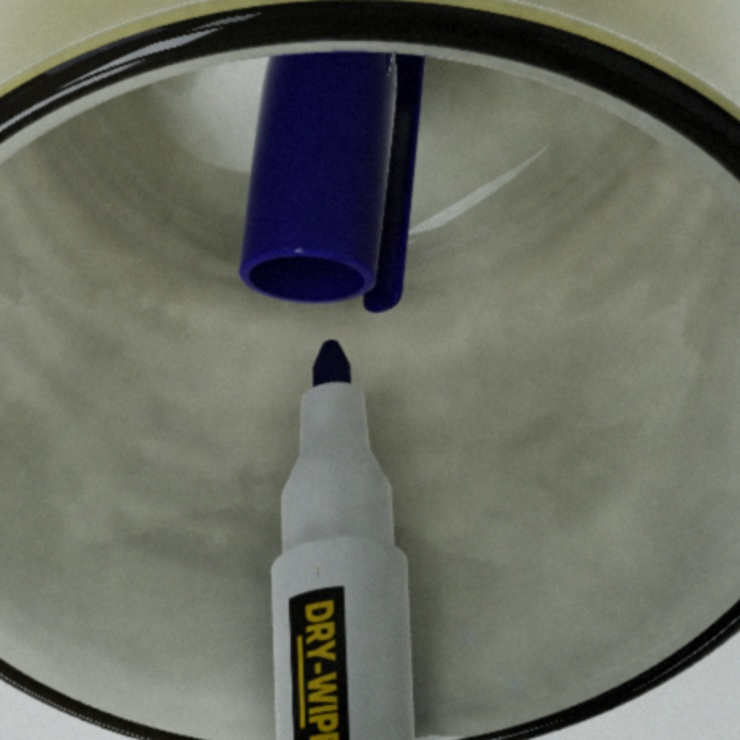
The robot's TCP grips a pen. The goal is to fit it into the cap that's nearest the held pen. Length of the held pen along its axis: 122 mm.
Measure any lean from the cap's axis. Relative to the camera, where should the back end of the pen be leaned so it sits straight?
Away from the camera
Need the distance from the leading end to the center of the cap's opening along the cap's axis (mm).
5.3 mm
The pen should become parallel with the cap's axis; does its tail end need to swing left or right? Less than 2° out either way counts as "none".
left
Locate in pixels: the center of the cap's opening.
(306, 279)
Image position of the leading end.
(330, 340)
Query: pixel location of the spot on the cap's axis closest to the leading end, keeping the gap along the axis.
(301, 325)
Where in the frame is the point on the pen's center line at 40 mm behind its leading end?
(342, 662)
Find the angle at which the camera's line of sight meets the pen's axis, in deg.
58°
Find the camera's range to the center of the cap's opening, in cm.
20.0 cm
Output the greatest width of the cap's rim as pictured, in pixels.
116 px
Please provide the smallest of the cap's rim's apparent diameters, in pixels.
44 px
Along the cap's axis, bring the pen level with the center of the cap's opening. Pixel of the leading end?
(335, 295)
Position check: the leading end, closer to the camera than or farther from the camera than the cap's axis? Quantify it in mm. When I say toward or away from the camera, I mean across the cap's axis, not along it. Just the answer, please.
farther, 4.5 mm
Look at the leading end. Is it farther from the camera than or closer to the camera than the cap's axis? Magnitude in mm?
farther, 4.5 mm
